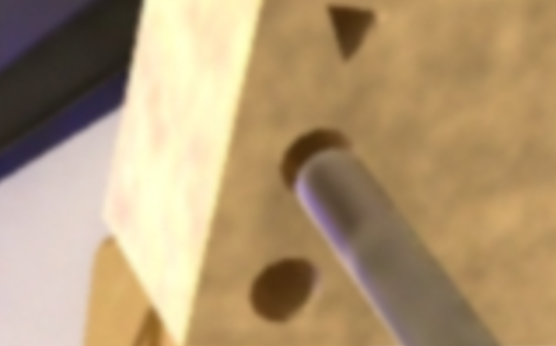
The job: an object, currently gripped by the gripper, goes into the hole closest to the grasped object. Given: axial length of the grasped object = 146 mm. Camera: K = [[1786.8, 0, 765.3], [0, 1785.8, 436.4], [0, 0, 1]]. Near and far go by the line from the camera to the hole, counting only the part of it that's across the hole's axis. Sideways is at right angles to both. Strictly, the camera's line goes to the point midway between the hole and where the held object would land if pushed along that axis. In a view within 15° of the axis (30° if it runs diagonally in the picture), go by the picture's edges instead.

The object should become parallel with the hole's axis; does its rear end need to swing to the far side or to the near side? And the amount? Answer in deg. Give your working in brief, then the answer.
Leading end at (331, 180)
30 mm back along its center line: (443, 336)
If it were straight, that would be at (444, 332)
The difference has a component of 3.1 px to the far side
At about 7.69 px/mm, that's 3.1 / 7.69 = 0.4 mm
Its rear end leans asin(0.4 / 30) = 1° that way, so its leading end points to the near side
So: near side, 1°
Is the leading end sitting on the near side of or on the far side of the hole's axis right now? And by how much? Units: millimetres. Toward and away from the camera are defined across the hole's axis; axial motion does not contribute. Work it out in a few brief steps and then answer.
Leading end at (331, 180), hole at (319, 164)
Gap along the axis ≈ 11.9 mm
Pushed straight in, it lands at (292, 128)
Its miss has a component of 44.5 px to the near side
Scale that way ≈ 7.5 px/mm
Offset = 44.5 / 7.5 = 5.9 mm
So: near side, 5.9 mm
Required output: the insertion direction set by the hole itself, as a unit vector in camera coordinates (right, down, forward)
[-0.52, -0.58, 0.63]
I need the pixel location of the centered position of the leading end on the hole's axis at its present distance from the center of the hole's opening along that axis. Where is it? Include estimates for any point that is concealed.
(358, 216)
